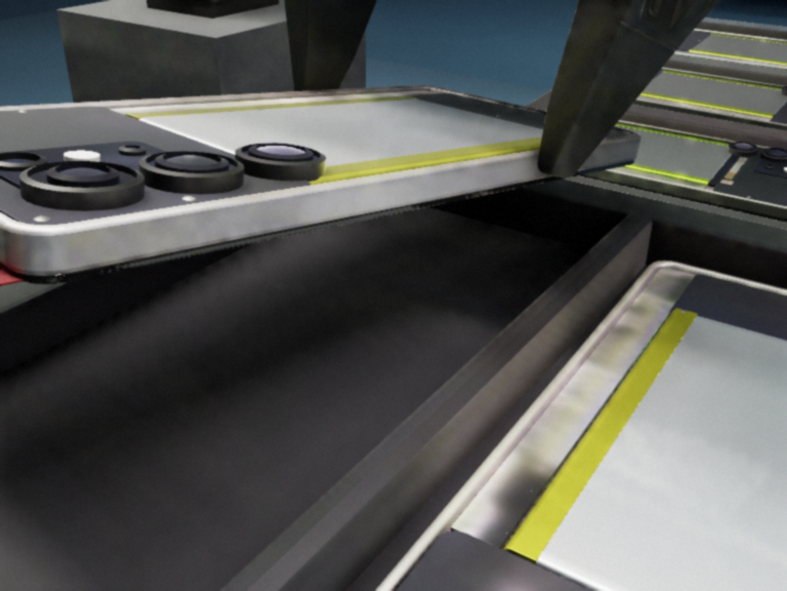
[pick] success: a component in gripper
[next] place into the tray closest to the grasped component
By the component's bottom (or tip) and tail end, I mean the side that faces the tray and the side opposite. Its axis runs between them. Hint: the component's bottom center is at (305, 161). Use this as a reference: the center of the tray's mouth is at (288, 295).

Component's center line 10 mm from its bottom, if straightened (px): (303, 117)

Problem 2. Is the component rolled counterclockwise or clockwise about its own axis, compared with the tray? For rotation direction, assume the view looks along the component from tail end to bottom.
Clockwise

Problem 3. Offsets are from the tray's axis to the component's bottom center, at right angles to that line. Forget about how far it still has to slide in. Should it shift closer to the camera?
Yes

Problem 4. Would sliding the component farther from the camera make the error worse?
Yes

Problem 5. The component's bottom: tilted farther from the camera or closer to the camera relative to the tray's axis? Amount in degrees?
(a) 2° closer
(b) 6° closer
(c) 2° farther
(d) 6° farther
b

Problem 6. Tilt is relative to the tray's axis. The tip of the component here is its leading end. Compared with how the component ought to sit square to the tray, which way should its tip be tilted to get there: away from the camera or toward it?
Away from the camera
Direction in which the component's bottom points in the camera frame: [-0.10, 0.92, 0.37]
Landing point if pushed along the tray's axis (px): (309, 266)
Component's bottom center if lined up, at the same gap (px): (282, 185)
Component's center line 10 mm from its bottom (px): (307, 116)

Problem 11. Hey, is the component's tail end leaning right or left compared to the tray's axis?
Right

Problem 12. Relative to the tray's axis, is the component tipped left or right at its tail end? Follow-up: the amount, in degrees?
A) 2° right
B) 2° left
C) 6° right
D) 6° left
C
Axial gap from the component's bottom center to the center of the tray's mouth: 26.2 mm
